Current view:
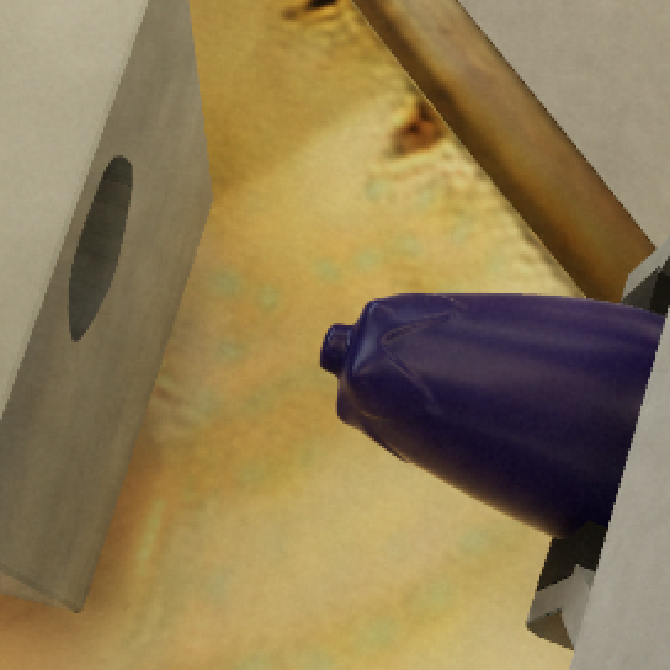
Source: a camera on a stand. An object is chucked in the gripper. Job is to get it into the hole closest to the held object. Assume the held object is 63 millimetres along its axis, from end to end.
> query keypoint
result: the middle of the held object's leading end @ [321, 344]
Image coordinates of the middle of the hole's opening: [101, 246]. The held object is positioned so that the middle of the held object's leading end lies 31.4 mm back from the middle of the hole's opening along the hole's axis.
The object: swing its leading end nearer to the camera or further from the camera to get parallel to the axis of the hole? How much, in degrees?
2.5° further
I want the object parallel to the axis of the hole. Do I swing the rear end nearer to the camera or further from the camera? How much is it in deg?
2.5° nearer
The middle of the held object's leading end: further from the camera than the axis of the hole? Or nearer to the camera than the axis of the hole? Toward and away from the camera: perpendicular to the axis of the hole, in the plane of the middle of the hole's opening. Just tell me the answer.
further
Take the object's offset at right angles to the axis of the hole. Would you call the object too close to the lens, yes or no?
No
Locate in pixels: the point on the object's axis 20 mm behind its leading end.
[455, 381]
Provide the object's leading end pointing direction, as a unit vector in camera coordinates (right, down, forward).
[-0.96, -0.27, -0.10]
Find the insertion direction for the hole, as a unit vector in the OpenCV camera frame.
[-0.97, -0.26, -0.06]
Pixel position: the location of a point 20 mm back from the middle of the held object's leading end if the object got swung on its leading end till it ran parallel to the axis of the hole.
[456, 379]
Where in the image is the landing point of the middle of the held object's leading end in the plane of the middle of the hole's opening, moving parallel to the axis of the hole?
[107, 287]
